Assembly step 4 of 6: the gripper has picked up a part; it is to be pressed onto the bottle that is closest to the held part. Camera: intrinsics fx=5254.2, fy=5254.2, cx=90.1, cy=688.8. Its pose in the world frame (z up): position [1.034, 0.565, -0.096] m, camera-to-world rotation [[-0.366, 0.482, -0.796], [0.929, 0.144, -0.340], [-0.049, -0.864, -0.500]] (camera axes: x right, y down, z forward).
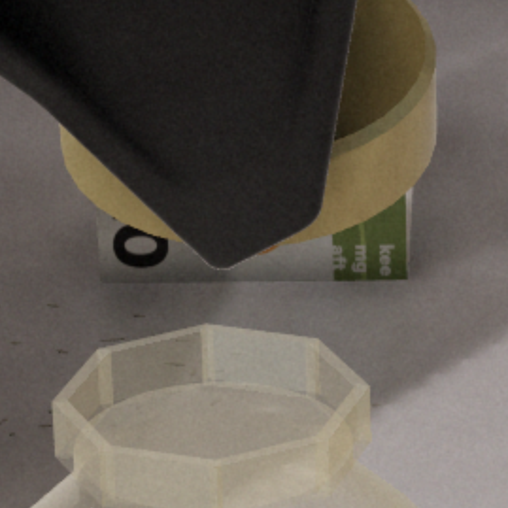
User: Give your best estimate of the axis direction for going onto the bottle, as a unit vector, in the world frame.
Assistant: [0.00, 0.00, -1.00]
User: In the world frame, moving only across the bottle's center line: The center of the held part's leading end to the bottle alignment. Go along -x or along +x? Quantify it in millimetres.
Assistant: +x, 8.4 mm
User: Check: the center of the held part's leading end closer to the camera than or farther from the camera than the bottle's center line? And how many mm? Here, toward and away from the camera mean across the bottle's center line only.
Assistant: farther, 7.2 mm
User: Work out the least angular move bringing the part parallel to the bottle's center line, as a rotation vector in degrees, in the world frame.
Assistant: [4, -11, 0]
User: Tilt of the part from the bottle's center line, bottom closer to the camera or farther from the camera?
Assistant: farther
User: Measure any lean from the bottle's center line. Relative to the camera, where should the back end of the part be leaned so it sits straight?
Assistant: Away from the camera
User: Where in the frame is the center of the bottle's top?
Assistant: (211, 393)
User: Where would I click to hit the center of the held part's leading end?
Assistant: (248, 132)
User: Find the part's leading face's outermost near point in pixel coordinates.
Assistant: (254, 248)
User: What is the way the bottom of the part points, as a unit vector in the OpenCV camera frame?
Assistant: [0.05, 0.74, 0.67]
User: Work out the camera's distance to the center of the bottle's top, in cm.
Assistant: 52.4 cm
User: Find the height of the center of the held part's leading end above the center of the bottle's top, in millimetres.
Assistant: 24.9 mm
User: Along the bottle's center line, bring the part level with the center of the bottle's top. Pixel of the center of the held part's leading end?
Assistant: (257, 359)
